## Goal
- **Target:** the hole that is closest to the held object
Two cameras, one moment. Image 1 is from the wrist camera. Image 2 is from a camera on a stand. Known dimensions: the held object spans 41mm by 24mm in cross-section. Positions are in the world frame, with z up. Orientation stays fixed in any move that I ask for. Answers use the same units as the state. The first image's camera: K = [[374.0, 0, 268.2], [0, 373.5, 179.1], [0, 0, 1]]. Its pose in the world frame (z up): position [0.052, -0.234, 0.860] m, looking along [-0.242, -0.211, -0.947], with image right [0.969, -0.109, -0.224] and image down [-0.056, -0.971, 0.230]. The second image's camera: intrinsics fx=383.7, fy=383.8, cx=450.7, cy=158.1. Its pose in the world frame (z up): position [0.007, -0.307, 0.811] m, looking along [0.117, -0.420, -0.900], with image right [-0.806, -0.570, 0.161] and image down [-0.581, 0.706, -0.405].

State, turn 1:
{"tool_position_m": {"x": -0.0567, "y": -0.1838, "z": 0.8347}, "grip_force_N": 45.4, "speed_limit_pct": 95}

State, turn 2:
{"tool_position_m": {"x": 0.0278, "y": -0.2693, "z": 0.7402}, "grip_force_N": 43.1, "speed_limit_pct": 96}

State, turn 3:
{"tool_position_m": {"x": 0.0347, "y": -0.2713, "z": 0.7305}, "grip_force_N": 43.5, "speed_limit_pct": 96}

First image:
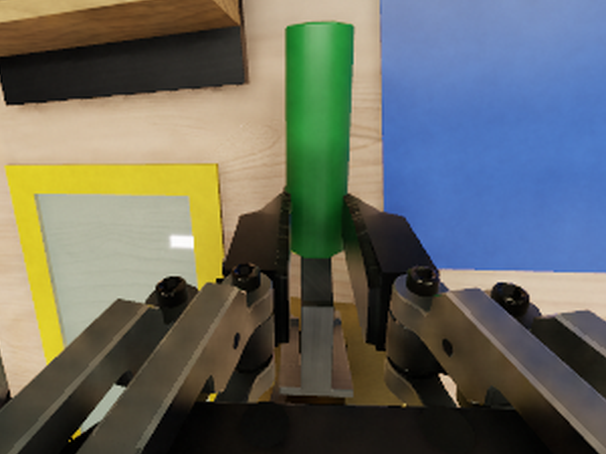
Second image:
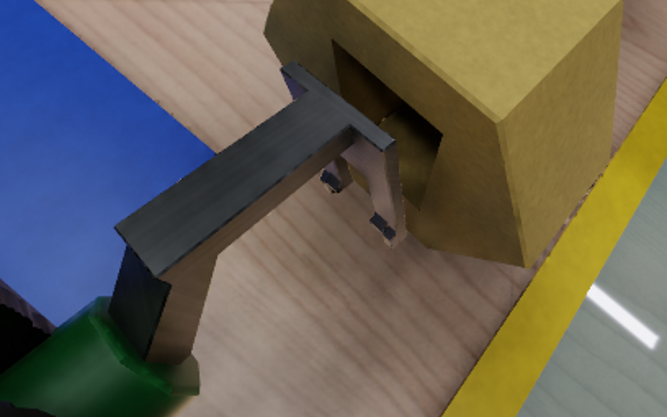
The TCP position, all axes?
{"x": 0.0347, "y": -0.2713, "z": 0.7305}

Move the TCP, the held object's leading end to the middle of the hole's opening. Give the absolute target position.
{"x": 0.0340, "y": -0.2778, "z": 0.7307}
